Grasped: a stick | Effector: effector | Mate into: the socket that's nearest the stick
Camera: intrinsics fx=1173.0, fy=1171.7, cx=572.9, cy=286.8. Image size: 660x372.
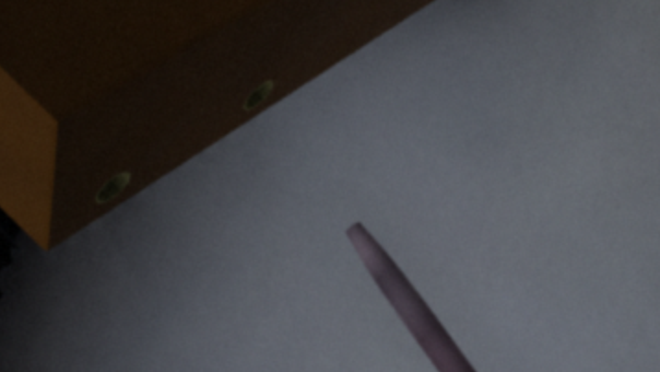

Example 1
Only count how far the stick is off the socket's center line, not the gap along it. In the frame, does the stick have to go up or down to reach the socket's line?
It has to go up in the frame.
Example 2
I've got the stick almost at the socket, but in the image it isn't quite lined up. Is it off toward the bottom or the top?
bottom
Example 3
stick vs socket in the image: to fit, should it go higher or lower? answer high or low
high
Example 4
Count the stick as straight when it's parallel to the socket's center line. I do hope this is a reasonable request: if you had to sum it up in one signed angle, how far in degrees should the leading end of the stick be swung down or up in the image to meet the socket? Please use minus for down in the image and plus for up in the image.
-10°
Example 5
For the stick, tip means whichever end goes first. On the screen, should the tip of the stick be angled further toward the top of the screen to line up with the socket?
No
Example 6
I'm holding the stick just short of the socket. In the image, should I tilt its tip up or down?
Down
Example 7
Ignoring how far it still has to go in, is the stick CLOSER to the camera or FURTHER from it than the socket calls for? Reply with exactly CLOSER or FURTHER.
FURTHER
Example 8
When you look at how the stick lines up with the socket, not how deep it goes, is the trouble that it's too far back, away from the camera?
Yes
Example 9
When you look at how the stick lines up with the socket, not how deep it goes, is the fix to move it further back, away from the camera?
No
